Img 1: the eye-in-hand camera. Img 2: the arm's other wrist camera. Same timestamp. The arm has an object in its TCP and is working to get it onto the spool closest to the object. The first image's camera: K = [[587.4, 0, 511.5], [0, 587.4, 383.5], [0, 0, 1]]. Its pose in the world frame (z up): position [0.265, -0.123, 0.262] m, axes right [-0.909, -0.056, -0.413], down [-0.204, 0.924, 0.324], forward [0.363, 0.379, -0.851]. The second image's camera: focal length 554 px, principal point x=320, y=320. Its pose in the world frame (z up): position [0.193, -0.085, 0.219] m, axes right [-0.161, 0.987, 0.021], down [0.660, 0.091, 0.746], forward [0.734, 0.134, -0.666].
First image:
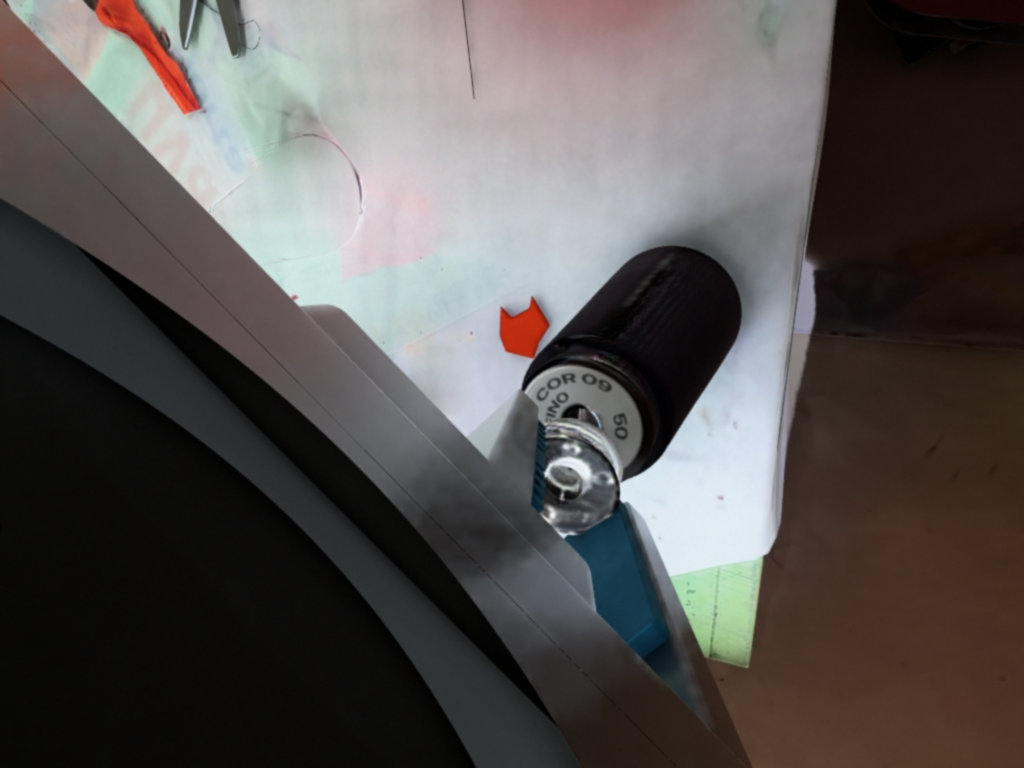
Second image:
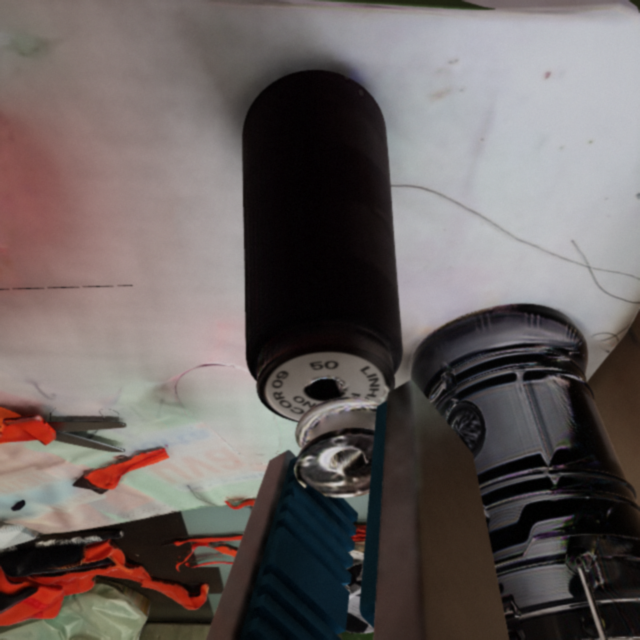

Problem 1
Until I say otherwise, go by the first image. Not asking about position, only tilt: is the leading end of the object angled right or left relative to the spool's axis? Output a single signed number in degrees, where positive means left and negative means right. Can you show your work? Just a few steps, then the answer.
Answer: Leading end at x=572, y=462
10 mm back along its center line: x=562, y=488
If it were straight, that would be at x=555, y=485
The difference has a component of 6.9 px right
At about 4.98 px/mm, that's 6.9 / 4.98 = 1.4 mm
Its back end leans asin(1.4 / 10) = 8° that way, so its leading end points left
Answer: 8
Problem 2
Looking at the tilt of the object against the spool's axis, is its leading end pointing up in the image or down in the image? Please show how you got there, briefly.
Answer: Leading end at x=572, y=462
10 mm back along its center line: x=562, y=488
If it were straight, that would be at x=555, y=485
The difference has a component of 1.7 px down in the image
At about 4.5 px/mm, that's 1.7 / 4.5 = 0.4 mm
Its back end leans asin(0.4 / 10) = 2° that way, so its leading end points up in the image
Answer: up
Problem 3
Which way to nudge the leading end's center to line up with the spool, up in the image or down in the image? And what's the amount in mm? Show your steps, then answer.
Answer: Leading end at x=572, y=462, spool at x=581, y=425
Gap along the axis ≈ 11.5 mm
Pushed straight on, it lands at x=588, y=440
Its miss has a component of 13.9 px down in the image
Scale that way ≈ 4.03 px/mm
Offset = 13.9 / 4.03 = 3.4 mm
Answer: 3.4 mm up
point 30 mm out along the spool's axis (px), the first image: x=530, y=488
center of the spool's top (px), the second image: x=325, y=388
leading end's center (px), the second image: x=344, y=429
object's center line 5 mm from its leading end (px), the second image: x=346, y=448
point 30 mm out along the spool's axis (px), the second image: x=330, y=517
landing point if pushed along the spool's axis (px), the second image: x=341, y=385
